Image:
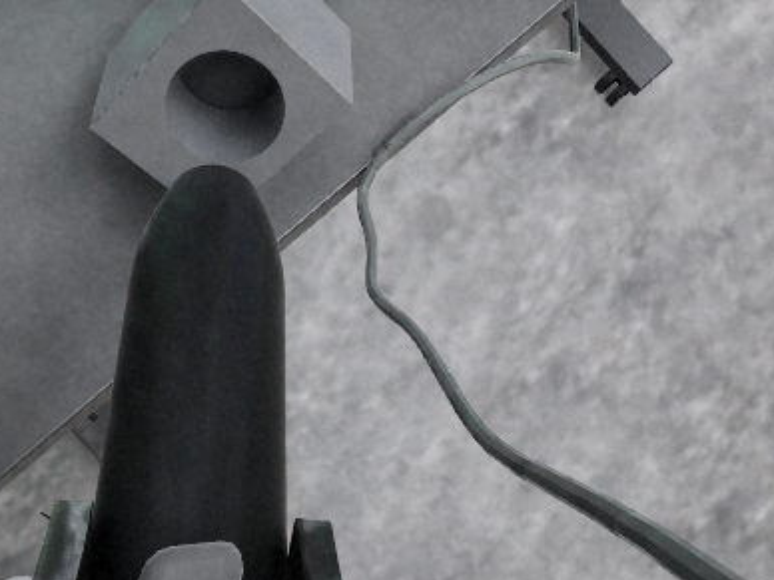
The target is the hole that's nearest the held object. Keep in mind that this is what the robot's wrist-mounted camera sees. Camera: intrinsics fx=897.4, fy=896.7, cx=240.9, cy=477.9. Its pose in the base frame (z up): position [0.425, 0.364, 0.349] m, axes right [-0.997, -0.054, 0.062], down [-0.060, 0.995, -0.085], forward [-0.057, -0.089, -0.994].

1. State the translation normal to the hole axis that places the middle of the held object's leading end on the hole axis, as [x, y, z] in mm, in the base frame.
[0.1, 5.5, -8.9]
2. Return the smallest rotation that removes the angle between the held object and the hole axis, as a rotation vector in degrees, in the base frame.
[0, 1, -1]
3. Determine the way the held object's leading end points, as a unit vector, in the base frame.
[-0.02, -0.85, -0.53]
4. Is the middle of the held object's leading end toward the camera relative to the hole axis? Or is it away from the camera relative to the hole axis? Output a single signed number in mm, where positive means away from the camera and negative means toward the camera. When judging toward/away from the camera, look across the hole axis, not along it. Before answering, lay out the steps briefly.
Leading end at [213, 201], hole at [224, 109]
Gap along the axis ≈ 63.0 mm
Pushed straight in, it lands at [227, 78]
Its miss has a component of 30.8 px toward the camera
Scale that way ≈ 2.93 px/mm
Offset = 30.8 / 2.93 = 10.5 mm
Answer: -10.5
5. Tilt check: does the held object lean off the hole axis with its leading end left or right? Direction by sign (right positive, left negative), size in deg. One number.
-1
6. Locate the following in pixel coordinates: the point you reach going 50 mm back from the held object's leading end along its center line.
[203, 329]
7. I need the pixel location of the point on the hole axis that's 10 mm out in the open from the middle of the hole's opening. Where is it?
[222, 127]
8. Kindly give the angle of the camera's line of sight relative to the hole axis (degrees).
31°
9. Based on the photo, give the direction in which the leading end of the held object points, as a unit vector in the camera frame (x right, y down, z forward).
[0.03, -0.80, 0.60]
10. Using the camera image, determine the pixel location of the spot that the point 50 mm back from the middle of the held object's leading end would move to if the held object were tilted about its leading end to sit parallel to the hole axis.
[199, 329]
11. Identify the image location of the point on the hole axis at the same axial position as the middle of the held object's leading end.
[211, 232]
